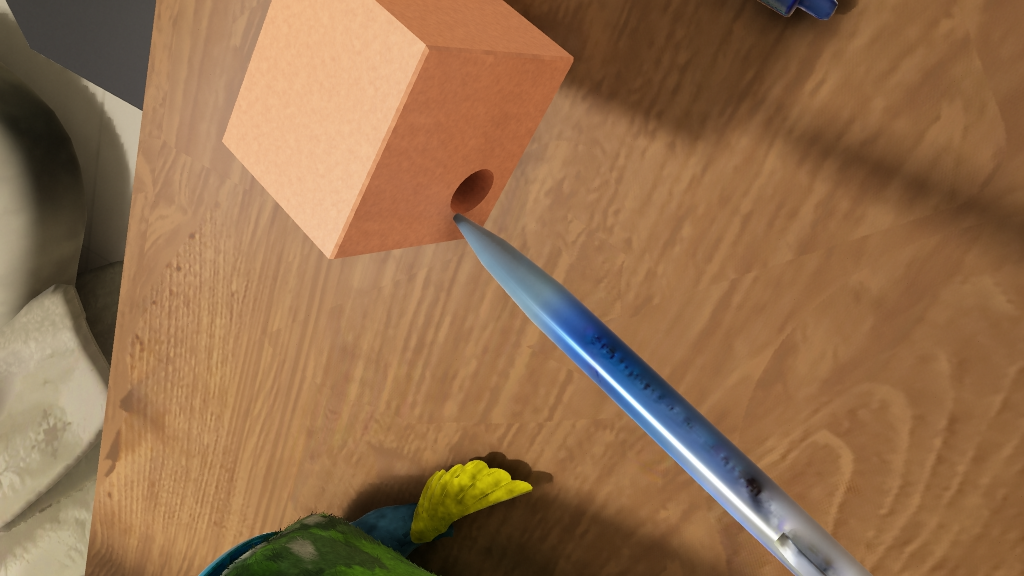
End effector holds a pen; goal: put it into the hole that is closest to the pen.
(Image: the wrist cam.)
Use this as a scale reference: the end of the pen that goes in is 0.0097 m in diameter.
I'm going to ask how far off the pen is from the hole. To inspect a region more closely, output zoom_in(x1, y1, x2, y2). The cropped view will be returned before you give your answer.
zoom_in(370, 120, 570, 320)
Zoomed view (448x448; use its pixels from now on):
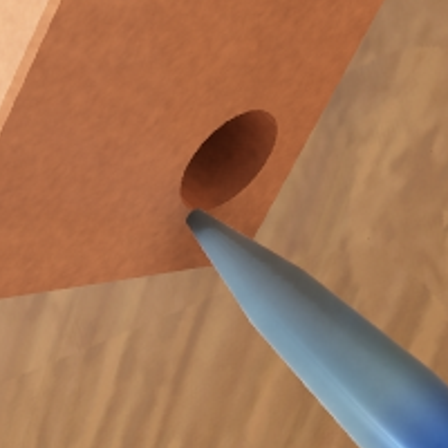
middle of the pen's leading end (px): [193, 216]
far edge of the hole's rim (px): [250, 182]
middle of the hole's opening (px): [229, 161]

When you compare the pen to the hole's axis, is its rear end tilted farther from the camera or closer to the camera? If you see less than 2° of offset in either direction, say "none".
none
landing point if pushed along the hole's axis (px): [190, 213]
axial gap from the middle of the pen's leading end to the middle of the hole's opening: 0.5 mm
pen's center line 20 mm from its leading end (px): [328, 344]

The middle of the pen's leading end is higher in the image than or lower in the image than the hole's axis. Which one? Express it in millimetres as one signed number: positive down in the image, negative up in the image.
6.3

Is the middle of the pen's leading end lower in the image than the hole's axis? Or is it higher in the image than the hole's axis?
lower
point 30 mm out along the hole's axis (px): [438, 360]
